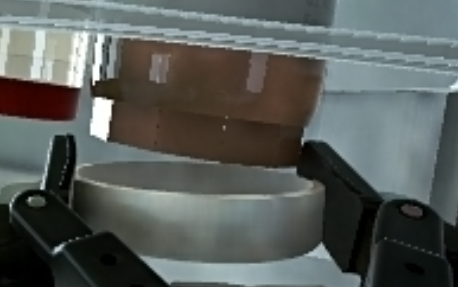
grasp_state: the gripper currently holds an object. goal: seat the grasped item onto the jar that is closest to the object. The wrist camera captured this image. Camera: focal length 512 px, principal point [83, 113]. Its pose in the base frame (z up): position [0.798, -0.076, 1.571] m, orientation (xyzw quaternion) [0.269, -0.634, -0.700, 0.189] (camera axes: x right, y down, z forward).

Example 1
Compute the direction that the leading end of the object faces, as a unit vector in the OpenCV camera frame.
[0.03, -1.00, -0.02]

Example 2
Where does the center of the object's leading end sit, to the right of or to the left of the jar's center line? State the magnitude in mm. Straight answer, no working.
right, 1.0 mm

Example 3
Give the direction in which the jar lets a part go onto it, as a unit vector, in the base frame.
[0.00, 0.00, -1.00]

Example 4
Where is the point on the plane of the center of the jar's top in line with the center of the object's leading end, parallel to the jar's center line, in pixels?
[192, 152]

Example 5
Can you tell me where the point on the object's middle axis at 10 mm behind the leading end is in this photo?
[187, 207]

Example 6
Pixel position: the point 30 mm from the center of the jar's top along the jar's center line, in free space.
[176, 235]

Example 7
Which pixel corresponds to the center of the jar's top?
[189, 147]

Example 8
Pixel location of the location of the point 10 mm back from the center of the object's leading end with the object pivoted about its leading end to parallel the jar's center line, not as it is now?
[184, 207]

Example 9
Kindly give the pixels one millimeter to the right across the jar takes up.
3.1

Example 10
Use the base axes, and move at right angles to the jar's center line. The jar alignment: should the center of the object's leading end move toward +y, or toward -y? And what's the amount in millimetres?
+y, 11.7 mm

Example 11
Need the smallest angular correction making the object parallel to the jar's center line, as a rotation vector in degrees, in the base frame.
[-5, 4, 0]

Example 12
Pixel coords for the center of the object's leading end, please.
[189, 174]

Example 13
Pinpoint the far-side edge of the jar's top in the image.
[191, 140]

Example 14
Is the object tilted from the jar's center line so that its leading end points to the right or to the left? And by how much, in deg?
left, 7 degrees

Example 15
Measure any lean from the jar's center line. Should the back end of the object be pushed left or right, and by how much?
Left, 7°

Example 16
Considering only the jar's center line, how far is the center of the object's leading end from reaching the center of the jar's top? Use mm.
6.7 mm

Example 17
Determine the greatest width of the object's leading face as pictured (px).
258 px

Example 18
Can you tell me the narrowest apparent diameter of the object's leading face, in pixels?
34 px
